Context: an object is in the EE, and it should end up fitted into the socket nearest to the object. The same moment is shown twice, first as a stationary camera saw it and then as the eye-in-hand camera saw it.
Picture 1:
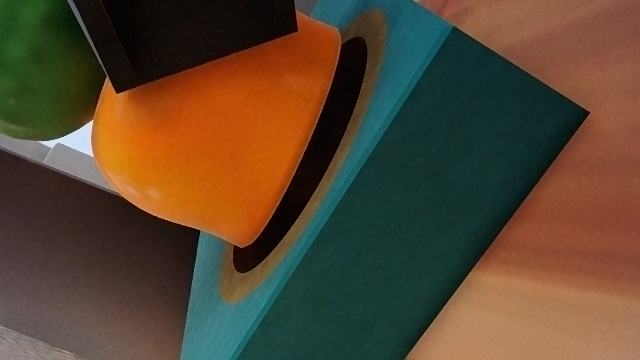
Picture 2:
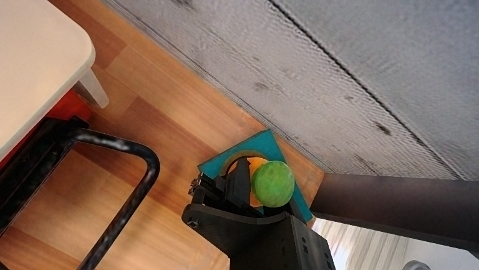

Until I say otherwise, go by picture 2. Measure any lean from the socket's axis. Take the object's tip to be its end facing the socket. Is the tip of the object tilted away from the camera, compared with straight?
No

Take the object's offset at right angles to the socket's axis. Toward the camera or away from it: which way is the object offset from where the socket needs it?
Toward

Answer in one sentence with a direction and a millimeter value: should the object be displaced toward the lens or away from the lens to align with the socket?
It should be displaced 2.3 mm away from the lens.
